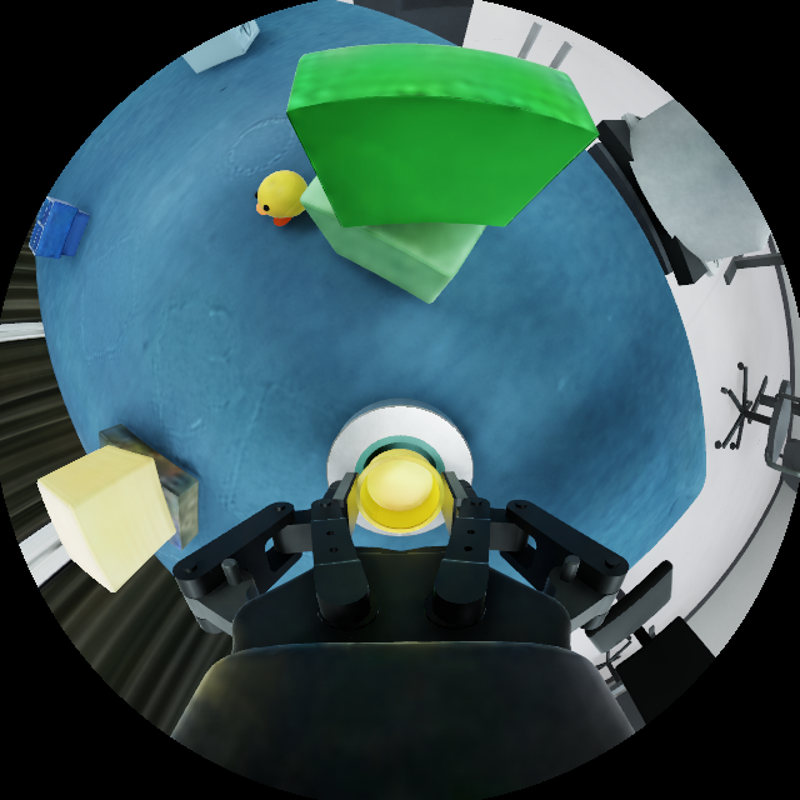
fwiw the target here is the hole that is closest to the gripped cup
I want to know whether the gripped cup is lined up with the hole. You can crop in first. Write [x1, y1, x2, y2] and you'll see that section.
[340, 410, 470, 540]
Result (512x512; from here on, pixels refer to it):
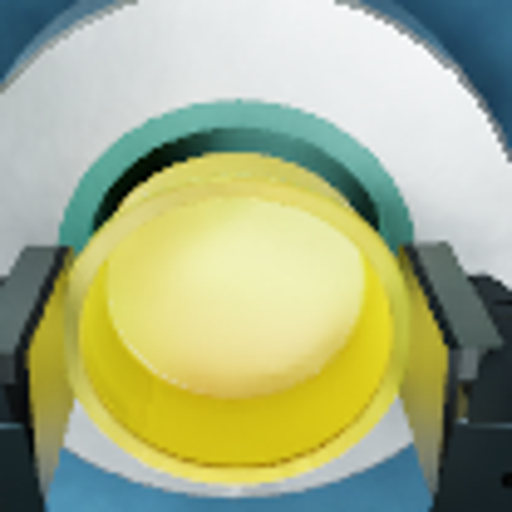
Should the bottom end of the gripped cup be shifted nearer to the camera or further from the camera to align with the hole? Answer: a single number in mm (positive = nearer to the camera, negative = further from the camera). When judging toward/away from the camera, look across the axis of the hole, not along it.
0
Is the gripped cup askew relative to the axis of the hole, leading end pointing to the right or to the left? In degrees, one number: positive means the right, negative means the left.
0
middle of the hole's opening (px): [236, 270]
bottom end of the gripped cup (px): [235, 283]
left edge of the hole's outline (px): [84, 272]
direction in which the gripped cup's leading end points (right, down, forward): [-0.01, -0.15, 0.99]
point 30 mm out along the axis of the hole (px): [239, 376]
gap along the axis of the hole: 4 mm
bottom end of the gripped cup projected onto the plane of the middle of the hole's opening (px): [235, 271]
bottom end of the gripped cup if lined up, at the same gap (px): [237, 282]
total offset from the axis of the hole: 0 mm
